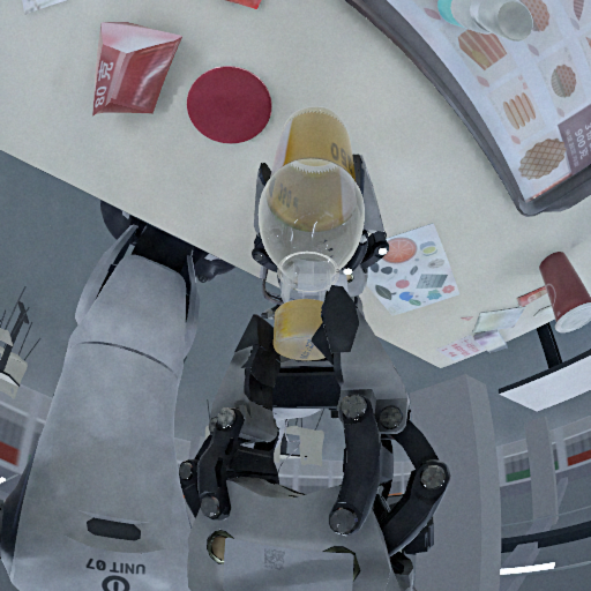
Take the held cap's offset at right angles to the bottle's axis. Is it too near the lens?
No
